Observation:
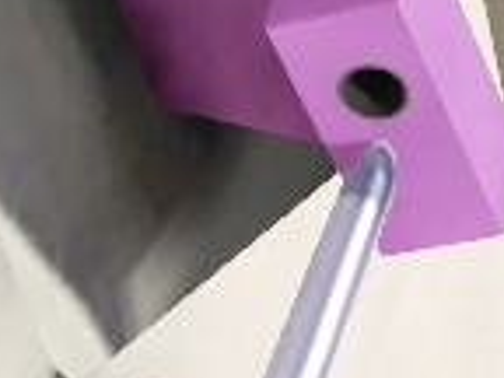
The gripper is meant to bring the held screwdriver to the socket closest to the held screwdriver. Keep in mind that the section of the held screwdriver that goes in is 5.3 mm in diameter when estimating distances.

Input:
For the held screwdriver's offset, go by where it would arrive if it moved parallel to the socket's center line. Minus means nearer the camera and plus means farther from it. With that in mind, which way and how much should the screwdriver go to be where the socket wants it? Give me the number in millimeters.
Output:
-7 mm
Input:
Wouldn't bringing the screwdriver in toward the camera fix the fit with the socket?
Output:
Yes
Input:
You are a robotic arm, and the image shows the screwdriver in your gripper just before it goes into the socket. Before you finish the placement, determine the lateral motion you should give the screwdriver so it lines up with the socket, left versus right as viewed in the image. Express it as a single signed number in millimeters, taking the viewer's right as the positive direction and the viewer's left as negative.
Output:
-2 mm
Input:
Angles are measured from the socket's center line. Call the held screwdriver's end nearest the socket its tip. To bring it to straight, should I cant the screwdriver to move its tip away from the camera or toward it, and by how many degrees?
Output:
Tip toward the camera, 9°
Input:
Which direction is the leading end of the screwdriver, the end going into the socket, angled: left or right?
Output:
right
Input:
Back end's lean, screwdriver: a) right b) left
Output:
b
